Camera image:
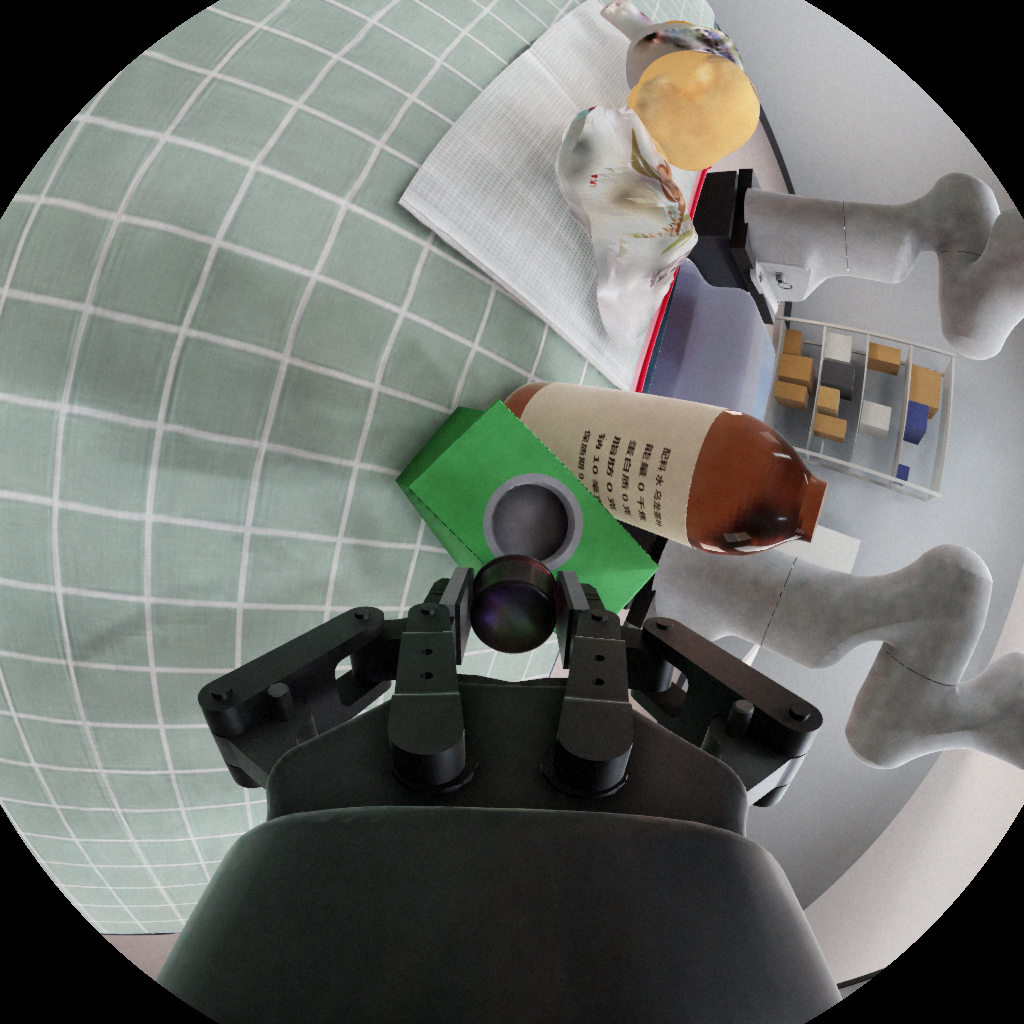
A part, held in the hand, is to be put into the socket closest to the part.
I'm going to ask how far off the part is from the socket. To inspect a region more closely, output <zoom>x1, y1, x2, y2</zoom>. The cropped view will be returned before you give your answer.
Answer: <zoom>300, 460, 630, 790</zoom>
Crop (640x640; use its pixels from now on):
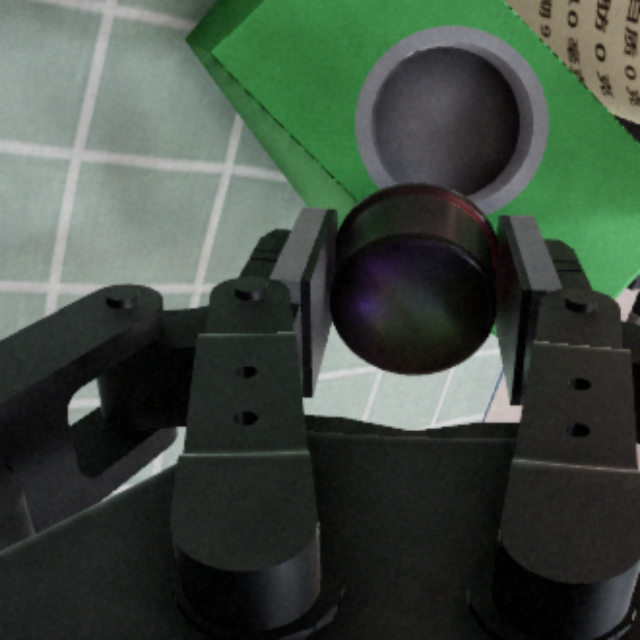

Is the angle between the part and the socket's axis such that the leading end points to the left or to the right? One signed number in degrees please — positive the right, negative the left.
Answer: 8

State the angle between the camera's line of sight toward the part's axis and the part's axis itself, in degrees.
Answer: 28

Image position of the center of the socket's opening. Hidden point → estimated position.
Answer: (453, 123)

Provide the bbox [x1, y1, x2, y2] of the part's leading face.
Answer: [334, 181, 499, 326]

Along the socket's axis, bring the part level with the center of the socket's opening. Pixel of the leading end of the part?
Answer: (410, 248)

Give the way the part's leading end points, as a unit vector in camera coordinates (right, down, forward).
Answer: [0.04, -0.29, 0.96]

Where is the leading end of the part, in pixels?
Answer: (416, 257)

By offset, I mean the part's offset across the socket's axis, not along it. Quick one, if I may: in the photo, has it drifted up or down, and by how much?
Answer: Down, 27 mm

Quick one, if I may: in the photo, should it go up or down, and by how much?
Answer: Up, 27 mm

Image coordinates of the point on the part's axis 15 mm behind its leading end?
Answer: (413, 295)

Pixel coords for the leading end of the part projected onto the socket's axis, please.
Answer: (462, 124)

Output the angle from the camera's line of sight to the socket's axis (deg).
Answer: 9

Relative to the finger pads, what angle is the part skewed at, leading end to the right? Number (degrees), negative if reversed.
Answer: 1

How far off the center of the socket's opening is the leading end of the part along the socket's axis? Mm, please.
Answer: Hard to tell from nearly end-on: probably 3 to 21 mm. A look from the side would settle it.

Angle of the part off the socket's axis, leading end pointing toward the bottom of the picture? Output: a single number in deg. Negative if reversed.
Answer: -18
